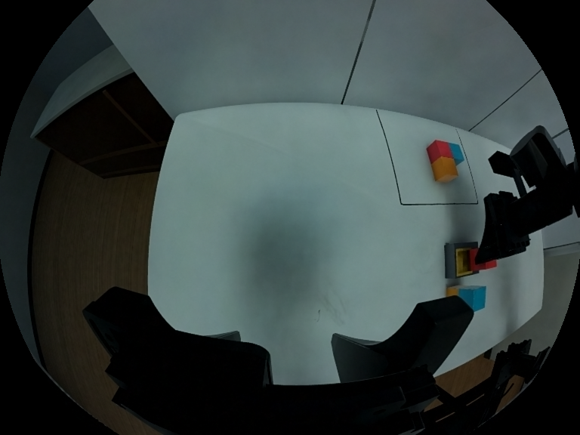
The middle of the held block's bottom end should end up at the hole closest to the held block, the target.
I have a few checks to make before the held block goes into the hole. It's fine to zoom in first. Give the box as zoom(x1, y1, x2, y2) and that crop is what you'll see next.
zoom(430, 200, 530, 300)
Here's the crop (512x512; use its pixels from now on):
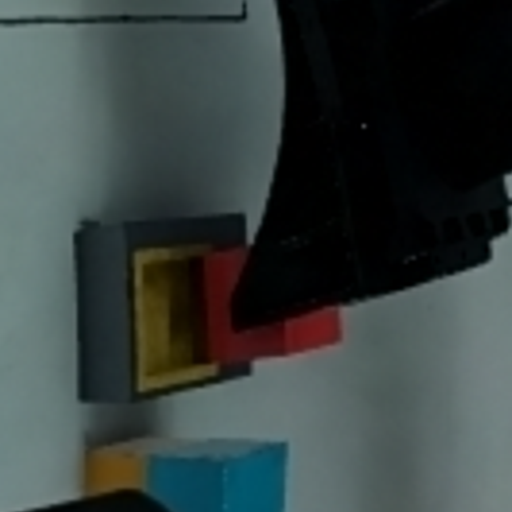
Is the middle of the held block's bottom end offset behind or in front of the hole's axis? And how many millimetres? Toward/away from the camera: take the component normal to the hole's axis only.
Hard to tell from this view: probably between 19.0 mm behind and 30.0 mm behind. I'd look again from closer, or from another side.
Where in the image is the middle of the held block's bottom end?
(236, 304)
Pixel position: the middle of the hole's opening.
(177, 315)
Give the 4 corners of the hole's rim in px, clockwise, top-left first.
(141, 263), (206, 255), (210, 364), (145, 377)
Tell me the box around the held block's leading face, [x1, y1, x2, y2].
[202, 248, 267, 364]
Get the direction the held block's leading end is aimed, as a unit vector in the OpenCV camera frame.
[0.02, 0.26, 0.96]
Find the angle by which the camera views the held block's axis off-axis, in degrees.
51 deg
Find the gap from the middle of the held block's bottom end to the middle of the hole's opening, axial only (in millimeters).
15.2 mm
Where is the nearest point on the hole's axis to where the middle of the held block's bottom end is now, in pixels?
(205, 313)
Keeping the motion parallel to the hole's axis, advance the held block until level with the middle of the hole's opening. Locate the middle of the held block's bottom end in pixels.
(209, 307)
